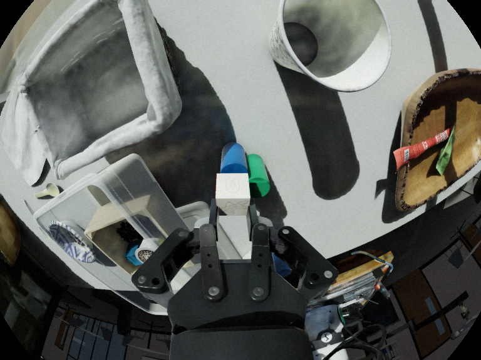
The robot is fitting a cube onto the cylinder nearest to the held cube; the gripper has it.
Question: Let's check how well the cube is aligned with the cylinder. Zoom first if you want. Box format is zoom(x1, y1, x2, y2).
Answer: zoom(170, 130, 270, 230)
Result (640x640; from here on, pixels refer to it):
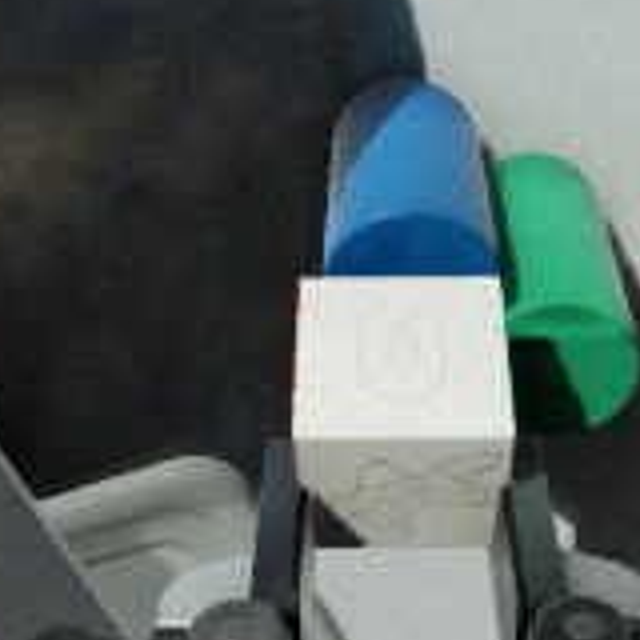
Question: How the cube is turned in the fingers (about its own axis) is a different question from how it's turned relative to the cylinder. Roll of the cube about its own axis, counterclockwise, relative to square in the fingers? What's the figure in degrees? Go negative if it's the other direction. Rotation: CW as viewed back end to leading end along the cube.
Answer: 0
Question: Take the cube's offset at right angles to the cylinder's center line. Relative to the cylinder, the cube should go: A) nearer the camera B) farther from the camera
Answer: A
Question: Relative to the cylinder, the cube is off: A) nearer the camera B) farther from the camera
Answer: B
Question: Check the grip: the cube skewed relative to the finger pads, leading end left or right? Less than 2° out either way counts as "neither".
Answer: neither
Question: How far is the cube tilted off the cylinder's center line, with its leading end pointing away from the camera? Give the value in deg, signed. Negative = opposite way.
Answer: -16
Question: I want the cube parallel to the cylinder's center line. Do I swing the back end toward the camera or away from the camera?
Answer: toward
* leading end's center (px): (400, 339)
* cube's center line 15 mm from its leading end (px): (401, 414)
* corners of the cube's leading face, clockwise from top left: (299, 275), (501, 273), (490, 396), (310, 397)
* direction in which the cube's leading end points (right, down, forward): [-0.04, -0.75, 0.67]
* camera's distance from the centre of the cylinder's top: 19.6 cm
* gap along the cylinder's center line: 7.5 mm
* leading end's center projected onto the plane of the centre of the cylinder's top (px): (400, 314)
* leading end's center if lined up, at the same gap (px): (413, 315)
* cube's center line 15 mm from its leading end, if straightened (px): (401, 394)
